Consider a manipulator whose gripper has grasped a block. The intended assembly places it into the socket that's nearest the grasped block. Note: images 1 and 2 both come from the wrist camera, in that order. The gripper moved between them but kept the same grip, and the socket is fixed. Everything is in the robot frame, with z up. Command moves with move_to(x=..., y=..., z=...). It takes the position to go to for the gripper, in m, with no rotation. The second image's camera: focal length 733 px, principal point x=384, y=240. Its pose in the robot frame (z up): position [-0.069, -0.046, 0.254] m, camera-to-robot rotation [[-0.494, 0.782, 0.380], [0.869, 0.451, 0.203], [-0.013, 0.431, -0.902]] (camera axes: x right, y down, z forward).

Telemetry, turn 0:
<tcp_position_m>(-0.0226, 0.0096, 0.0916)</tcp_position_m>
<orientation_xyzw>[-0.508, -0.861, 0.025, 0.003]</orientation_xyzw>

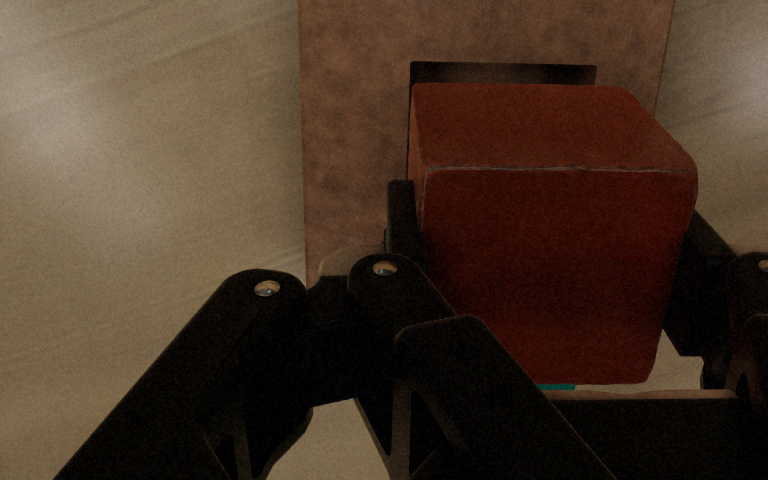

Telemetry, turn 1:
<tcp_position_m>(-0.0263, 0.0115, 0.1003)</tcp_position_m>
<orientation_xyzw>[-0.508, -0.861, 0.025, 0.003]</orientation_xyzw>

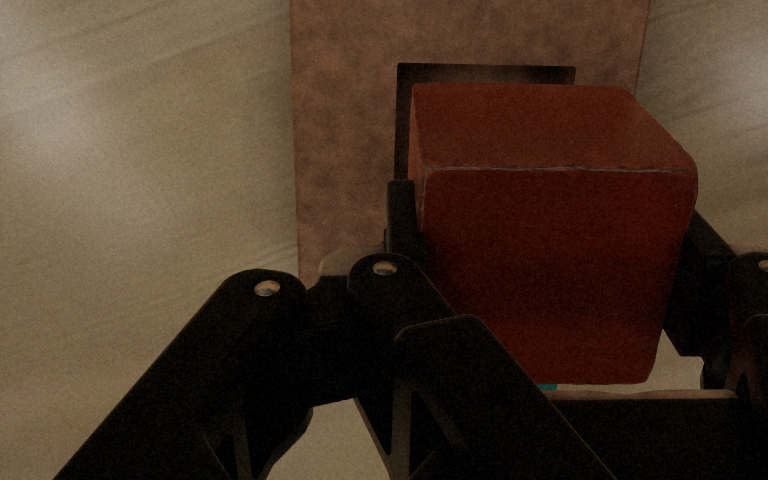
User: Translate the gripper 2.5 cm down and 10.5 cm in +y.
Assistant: move_to(x=-0.0263, y=0.1165, z=0.0753)
